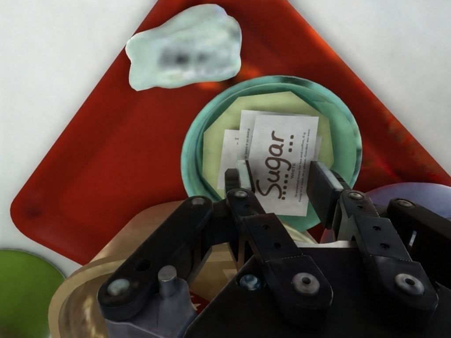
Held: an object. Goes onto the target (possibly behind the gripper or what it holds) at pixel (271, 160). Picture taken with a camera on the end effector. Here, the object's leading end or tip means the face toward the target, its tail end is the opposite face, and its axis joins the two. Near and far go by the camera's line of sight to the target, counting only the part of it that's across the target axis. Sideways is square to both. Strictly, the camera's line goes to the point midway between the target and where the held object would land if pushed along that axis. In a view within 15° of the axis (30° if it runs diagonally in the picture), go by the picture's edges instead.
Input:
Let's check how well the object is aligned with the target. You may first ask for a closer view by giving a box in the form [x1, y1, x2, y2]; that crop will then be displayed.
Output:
[220, 90, 360, 230]
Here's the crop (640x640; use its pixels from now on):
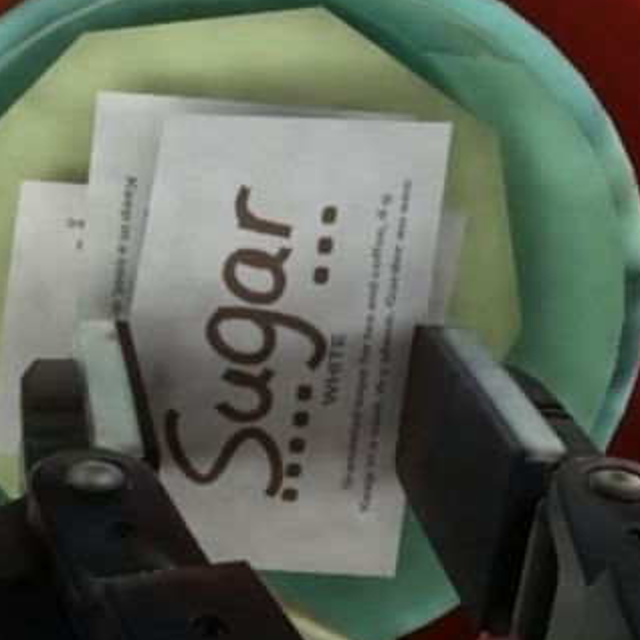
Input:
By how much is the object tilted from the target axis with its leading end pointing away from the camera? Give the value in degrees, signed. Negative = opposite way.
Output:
0
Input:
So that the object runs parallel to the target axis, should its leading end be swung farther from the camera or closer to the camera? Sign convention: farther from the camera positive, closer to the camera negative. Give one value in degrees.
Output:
0
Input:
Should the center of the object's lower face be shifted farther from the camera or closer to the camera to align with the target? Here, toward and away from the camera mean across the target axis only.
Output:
Closer
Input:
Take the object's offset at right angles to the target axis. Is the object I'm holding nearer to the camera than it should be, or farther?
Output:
It's farther than it should be.
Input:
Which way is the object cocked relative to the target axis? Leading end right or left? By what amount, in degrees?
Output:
0 degrees
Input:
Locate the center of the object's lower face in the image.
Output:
[270, 364]
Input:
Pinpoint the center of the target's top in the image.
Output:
[237, 321]
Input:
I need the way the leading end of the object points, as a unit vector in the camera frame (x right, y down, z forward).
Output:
[-0.02, -0.46, 0.89]
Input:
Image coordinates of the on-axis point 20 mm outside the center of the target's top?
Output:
[264, 391]
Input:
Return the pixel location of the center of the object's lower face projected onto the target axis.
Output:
[252, 359]
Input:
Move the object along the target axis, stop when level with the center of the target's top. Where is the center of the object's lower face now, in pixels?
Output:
[255, 325]
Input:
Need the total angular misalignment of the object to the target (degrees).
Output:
1
